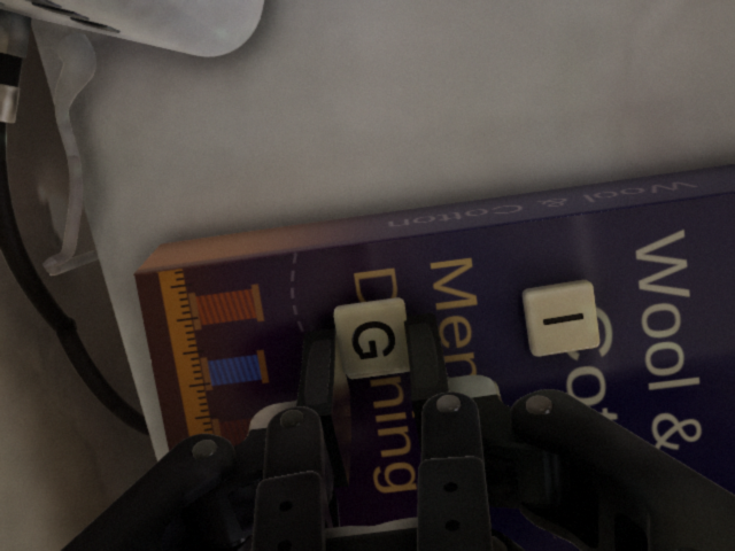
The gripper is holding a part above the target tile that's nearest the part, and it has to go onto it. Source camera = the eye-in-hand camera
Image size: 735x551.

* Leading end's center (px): (373, 334)
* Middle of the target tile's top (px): (375, 344)
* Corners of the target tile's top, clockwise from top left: (336, 315), (404, 306), (414, 372), (346, 381)
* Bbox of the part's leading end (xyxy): [333, 296, 412, 371]
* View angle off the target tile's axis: 15 degrees
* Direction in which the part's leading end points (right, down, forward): [0.02, -0.26, 0.97]
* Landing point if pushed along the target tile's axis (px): (374, 329)

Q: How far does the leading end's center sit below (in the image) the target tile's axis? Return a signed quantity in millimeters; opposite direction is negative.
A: -4.3

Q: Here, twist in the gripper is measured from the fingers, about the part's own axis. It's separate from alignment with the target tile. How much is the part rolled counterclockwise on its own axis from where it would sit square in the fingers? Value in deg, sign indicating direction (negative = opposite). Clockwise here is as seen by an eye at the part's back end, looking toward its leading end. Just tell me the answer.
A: 0

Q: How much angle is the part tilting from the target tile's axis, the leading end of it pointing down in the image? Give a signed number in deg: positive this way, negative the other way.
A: -5

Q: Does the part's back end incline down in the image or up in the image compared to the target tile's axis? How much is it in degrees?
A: 5 degrees down
